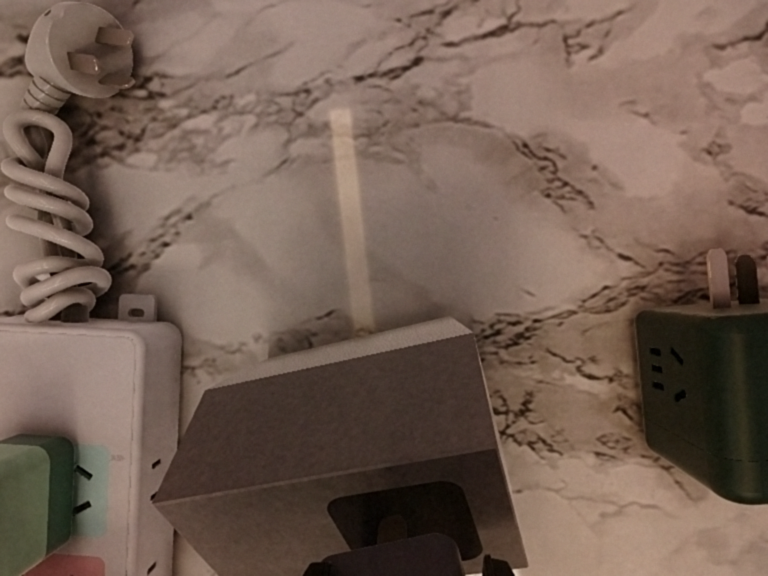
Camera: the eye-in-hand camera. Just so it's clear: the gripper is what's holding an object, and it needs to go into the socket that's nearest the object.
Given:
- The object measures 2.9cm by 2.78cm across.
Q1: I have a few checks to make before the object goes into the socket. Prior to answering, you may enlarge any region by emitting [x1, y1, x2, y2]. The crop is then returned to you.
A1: [230, 276, 530, 576]
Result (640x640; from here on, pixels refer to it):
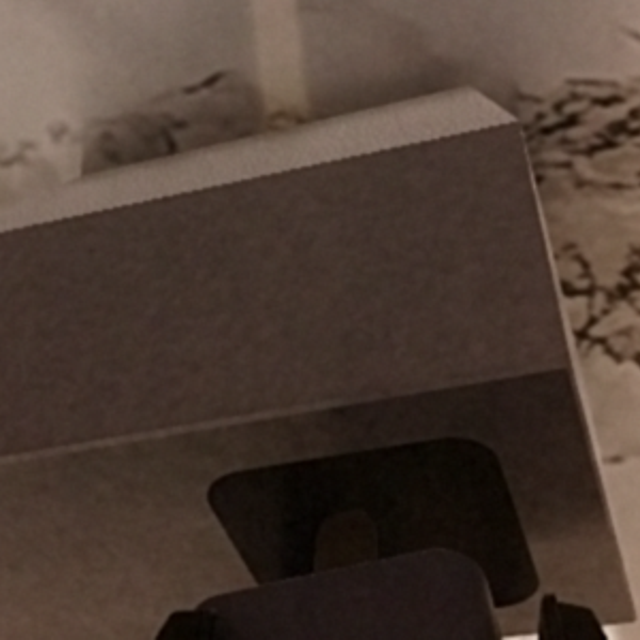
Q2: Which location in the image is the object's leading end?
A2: [361, 564]
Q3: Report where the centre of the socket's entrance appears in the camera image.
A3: [378, 543]
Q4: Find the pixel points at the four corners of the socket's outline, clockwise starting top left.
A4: [192, 478], [488, 430], [546, 601], [288, 635]
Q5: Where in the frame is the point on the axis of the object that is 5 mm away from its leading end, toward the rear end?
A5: [362, 601]
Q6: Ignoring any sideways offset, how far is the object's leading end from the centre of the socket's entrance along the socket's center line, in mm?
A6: 4.9 mm
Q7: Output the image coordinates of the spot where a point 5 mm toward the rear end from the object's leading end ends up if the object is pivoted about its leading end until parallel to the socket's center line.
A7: [361, 612]
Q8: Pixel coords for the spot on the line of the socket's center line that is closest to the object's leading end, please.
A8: [379, 585]
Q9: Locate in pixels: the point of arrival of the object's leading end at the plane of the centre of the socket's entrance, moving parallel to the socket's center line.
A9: [361, 521]
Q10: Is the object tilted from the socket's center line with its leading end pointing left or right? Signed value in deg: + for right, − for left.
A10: -1
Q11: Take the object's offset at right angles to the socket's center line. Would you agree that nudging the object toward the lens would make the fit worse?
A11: Yes
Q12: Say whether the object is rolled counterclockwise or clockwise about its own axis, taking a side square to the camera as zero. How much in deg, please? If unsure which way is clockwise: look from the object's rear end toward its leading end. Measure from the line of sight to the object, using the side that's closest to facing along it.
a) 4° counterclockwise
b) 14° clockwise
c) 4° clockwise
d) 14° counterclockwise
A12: d
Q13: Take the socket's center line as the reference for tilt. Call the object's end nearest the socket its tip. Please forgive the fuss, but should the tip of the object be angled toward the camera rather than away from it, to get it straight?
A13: Yes
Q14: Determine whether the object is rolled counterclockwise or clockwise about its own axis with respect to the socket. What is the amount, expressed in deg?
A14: clockwise, 1°
